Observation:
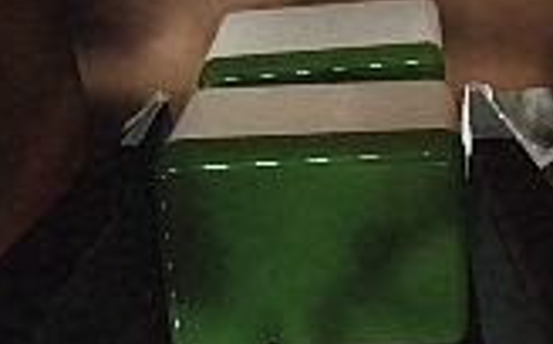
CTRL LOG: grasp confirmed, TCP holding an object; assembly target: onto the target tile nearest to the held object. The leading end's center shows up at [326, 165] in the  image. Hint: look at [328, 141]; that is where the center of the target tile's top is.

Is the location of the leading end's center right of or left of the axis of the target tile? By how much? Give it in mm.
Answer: 0.1 mm right
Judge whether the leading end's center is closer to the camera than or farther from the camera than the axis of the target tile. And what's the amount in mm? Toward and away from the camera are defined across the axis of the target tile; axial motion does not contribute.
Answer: 0.2 mm closer
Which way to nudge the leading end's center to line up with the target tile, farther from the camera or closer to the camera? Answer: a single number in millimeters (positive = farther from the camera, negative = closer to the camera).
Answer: 0.2
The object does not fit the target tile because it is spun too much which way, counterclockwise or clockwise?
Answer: clockwise
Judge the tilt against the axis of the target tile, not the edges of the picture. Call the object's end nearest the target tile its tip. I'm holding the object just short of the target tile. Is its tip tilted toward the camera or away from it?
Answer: Away from the camera.
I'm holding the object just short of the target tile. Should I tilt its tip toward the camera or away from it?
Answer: Toward the camera.
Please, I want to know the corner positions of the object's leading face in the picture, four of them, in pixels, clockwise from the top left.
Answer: [192, 84], [449, 74], [452, 241], [209, 252]
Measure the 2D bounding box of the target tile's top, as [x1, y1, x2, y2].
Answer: [192, 61, 453, 213]
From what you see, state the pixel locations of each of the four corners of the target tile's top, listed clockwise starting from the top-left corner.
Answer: [192, 78], [443, 61], [453, 199], [227, 213]
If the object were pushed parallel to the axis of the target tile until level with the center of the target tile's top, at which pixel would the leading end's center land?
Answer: [329, 141]
